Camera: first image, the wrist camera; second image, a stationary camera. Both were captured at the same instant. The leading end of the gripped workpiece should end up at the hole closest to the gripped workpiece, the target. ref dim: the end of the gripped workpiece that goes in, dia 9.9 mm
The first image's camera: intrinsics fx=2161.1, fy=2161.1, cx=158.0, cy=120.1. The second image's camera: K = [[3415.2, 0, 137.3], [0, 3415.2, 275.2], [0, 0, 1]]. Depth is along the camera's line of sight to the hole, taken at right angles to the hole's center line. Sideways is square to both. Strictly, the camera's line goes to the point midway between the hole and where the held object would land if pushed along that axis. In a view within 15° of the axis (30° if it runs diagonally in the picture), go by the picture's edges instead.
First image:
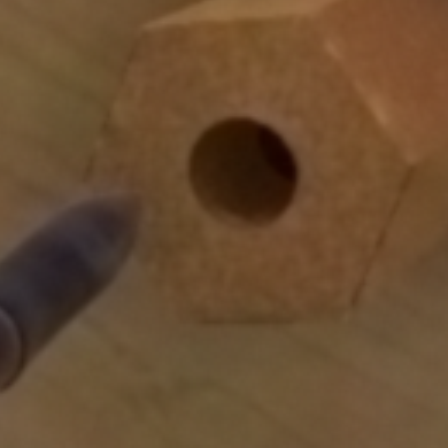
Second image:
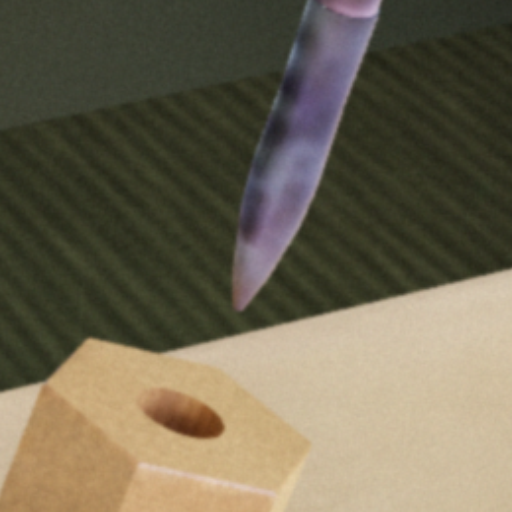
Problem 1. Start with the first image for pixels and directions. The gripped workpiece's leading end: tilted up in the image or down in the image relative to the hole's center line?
Up
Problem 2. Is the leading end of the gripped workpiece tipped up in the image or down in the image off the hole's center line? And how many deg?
5 deg up
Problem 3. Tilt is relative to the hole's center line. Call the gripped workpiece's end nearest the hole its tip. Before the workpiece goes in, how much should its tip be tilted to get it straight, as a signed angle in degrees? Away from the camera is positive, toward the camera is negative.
-5°
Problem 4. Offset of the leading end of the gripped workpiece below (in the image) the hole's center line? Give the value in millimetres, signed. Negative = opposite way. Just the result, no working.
-4
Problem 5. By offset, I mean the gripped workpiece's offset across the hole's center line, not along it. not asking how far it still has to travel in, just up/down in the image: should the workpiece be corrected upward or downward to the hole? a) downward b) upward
a
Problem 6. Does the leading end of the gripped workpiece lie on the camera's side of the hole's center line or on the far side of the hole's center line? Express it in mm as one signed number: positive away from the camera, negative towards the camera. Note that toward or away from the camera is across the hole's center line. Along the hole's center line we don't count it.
+5
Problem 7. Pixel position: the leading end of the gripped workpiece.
(136, 198)
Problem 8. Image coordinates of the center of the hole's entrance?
(242, 174)
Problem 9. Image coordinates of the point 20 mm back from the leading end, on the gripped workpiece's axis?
(80, 249)
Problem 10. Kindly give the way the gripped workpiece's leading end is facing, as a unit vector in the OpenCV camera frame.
[0.28, -0.23, 0.93]
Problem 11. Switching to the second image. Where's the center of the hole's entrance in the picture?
(180, 412)
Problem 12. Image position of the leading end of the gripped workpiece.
(237, 308)
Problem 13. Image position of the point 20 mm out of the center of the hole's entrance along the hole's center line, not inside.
(229, 293)
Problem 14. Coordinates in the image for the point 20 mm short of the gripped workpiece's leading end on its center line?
(279, 190)
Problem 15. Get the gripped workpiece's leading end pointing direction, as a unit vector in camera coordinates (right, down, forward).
[-0.28, 0.83, 0.48]
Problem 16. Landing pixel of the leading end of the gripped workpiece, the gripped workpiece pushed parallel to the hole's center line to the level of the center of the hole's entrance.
(199, 401)
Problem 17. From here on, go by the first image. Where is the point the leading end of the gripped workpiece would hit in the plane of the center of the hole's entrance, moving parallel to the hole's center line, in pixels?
(190, 167)
